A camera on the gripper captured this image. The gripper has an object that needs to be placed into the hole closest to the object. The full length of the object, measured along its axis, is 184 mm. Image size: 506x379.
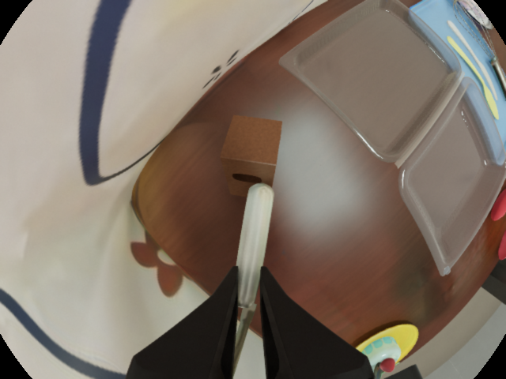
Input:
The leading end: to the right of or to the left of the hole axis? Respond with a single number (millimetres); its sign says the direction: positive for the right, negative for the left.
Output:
11.5

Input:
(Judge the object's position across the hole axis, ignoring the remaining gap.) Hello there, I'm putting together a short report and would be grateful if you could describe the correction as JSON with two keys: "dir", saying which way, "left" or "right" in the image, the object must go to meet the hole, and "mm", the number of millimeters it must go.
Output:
{"dir": "left", "mm": 11.5}

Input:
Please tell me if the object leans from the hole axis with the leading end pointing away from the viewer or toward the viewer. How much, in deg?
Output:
away, 11°

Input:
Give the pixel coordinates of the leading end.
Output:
(262, 184)

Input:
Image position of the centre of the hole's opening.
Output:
(246, 178)

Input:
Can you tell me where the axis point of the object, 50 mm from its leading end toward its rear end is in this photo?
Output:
(250, 254)

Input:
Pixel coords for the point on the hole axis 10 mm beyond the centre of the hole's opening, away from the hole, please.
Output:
(244, 191)

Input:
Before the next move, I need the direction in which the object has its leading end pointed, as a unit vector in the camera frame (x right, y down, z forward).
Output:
[0.16, -0.81, 0.57]

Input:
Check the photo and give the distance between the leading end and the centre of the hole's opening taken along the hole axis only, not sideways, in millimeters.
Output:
1.3 mm

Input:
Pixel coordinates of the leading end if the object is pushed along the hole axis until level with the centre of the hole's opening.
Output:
(263, 182)

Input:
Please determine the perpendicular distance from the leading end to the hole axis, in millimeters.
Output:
11.6 mm

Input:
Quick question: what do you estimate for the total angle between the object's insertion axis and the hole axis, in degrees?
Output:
11°
